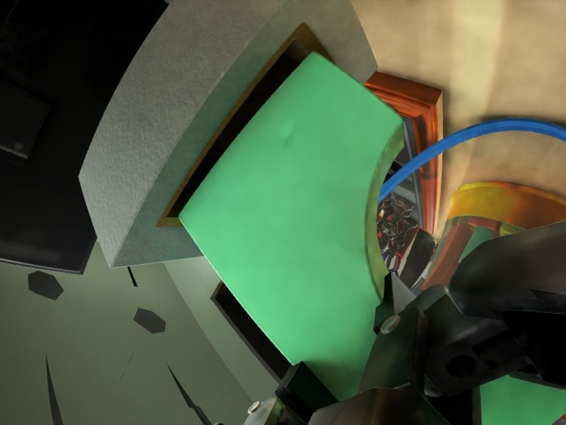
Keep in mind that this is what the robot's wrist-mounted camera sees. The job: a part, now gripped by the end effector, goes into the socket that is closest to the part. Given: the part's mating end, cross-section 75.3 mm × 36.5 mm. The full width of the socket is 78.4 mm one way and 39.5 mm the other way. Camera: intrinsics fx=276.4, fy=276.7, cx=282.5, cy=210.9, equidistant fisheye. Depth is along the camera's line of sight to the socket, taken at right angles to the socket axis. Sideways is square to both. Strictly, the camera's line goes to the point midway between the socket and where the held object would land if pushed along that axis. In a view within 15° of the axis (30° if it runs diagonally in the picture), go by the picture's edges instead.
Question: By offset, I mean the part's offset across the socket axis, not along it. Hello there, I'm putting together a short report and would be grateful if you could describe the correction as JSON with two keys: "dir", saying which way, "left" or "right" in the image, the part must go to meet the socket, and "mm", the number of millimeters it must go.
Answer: {"dir": "left", "mm": 1.8}

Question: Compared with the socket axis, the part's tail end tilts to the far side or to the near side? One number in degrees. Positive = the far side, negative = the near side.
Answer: 4

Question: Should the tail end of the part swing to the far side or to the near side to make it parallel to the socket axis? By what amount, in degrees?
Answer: 4° to the near side
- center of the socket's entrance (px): (254, 145)
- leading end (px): (262, 146)
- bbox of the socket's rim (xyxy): [164, 36, 337, 218]
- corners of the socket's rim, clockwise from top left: (297, 36), (337, 87), (229, 218), (164, 217)
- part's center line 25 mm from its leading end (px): (306, 192)
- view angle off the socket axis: 55°
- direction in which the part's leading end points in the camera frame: [-0.64, -0.72, 0.28]
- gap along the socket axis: 0.0023 m
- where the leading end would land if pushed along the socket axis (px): (258, 142)
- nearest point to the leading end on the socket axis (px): (258, 149)
